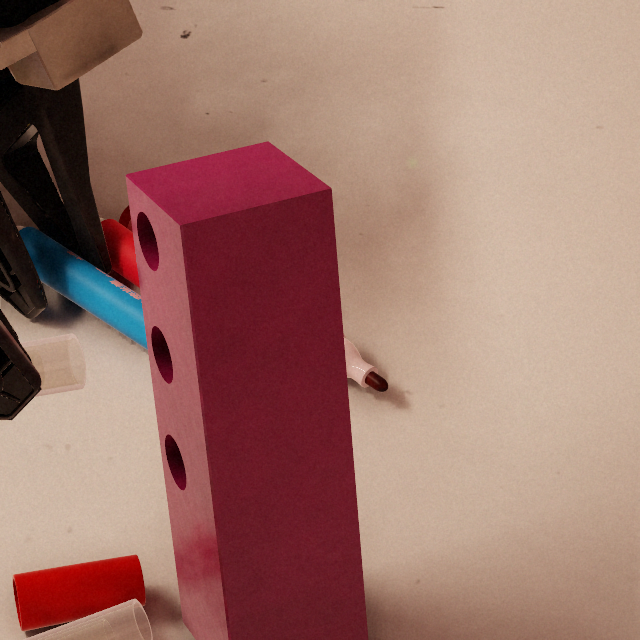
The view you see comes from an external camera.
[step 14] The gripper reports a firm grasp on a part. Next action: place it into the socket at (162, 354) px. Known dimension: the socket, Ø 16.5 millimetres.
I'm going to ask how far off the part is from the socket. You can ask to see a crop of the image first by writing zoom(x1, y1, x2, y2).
zoom(10, 260, 240, 490)
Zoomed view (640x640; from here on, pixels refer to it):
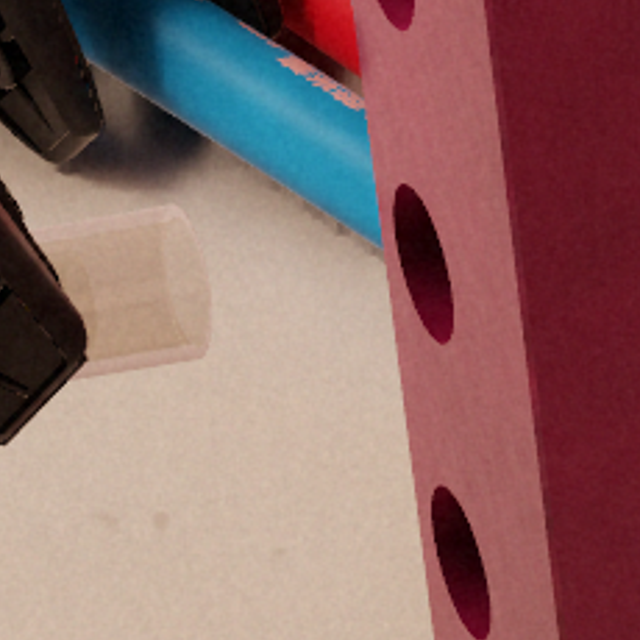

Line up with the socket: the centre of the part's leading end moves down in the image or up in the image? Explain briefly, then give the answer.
Leading end at (186, 281), socket at (423, 264)
Gap along the axis ≈ 26.3 mm
Pushed straight in, it lands at (442, 214)
Its miss has a component of 43.4 px up in the image
Scale that way ≈ 10.15 px/mm
Offset = 43.4 / 10.15 = 4.3 mm
Answer: Down

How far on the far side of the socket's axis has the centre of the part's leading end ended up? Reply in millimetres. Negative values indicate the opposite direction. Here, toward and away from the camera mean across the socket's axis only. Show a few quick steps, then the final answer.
Leading end at (186, 281), socket at (423, 264)
Gap along the axis ≈ 26.3 mm
Pushed straight in, it lands at (442, 214)
Its miss has a component of 31.3 px toward the camera
Scale that way ≈ 2.75 px/mm
Offset = 31.3 / 2.75 = 11.4 mm
Answer: -11.4

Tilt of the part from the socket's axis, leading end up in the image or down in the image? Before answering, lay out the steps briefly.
Leading end at (186, 281)
10 mm back along its center line: (86, 299)
If it were straight, that would be at (87, 308)
The difference has a component of 8.2 px up in the image
At about 10.5 px/mm, that's 8.2 / 10.5 = 0.8 mm
Its rear end leans asin(0.8 / 10) = 5° that way, so its leading end points down in the image
Answer: Down
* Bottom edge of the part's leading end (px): (201, 359)
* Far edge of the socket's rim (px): (402, 269)
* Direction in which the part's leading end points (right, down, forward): [0.90, -0.16, 0.40]
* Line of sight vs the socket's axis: 75°
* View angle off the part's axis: 74°
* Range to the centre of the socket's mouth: 55.7 cm
